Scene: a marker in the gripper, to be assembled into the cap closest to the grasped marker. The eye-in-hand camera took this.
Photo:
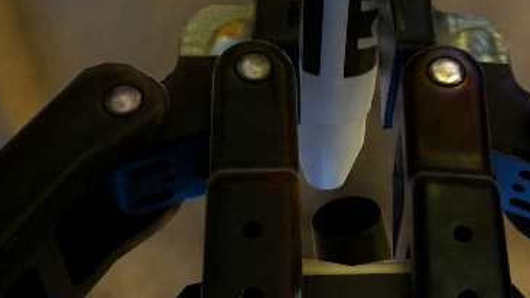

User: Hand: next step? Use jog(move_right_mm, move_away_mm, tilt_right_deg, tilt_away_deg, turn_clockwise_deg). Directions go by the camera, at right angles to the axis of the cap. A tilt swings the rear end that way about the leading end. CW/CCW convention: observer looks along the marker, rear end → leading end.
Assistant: jog(2.8, 5.5, -13, 3, 0)
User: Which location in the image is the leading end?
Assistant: (325, 177)
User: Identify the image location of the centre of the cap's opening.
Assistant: (346, 216)
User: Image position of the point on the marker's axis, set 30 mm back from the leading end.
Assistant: (334, 49)
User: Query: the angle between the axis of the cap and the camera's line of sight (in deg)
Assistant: 54.1 degrees
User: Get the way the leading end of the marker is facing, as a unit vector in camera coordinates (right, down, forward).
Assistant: [-0.11, 0.85, 0.52]
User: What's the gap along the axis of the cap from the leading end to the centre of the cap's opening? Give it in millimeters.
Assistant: 14.7 mm
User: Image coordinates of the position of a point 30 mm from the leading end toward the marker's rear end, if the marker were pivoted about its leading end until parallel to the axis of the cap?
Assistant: (298, 48)
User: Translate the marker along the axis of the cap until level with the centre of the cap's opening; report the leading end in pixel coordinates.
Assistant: (337, 234)
